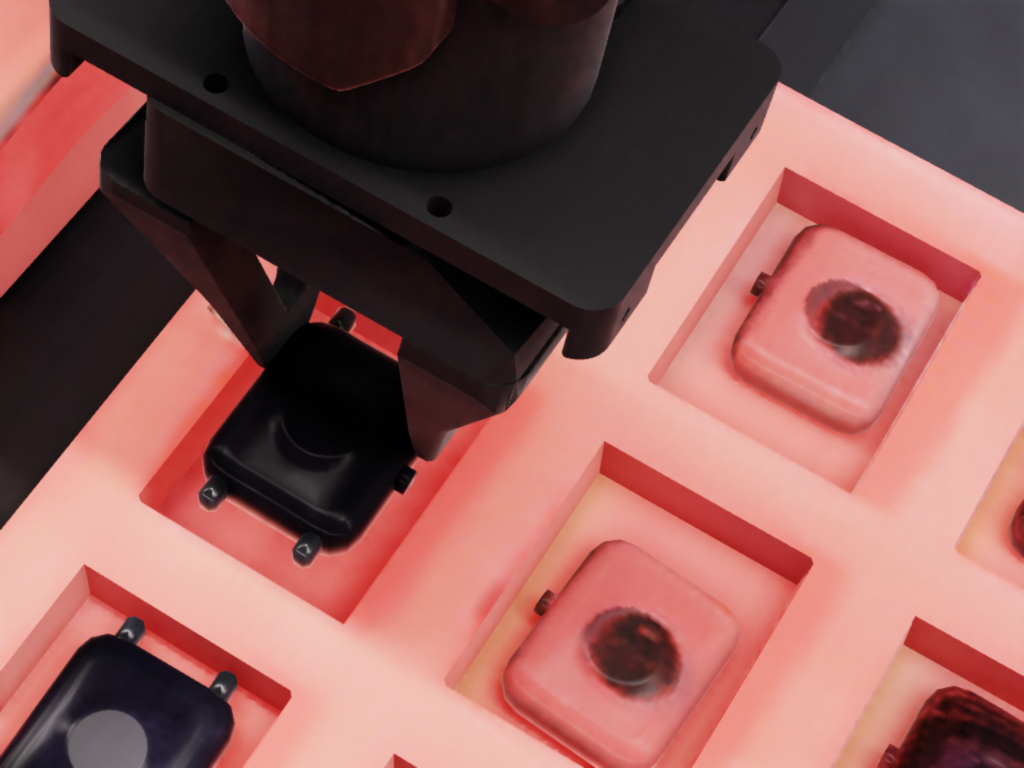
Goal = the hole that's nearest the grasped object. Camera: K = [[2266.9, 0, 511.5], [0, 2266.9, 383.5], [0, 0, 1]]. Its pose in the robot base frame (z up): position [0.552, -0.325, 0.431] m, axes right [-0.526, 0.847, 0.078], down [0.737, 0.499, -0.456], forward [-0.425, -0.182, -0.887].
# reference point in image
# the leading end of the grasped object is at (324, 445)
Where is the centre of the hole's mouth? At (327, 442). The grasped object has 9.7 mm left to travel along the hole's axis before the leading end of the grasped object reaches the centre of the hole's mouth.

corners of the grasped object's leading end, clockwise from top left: (308, 325), (456, 410), (341, 572), (189, 481)
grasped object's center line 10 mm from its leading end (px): (325, 421)
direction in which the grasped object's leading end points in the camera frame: [-0.09, 0.48, 0.88]
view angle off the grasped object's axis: 27 deg
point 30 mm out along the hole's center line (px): (328, 373)
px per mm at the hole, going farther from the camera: 4.6
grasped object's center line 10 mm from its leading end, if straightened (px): (324, 422)
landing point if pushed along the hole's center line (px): (324, 466)

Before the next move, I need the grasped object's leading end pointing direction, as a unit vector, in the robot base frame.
[0.03, 0.00, -1.00]

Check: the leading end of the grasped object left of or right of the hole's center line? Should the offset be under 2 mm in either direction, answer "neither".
neither

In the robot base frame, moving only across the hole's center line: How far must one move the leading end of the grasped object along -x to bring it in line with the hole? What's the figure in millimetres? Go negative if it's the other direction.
+5

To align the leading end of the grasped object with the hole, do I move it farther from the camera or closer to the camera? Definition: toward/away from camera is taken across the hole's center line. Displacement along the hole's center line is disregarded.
farther

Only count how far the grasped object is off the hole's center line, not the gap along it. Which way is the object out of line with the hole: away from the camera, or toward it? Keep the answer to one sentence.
It is out of line toward the camera.

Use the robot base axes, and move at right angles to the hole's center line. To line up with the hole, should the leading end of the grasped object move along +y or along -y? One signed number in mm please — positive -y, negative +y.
+2

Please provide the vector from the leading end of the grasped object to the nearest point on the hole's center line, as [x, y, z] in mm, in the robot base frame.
[-4.6, -2.4, 0.0]

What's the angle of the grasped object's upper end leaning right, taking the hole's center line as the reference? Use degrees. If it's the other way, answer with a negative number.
+1

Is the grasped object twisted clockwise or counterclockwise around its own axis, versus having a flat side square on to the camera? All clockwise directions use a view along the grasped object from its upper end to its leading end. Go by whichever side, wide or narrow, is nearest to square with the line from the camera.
clockwise
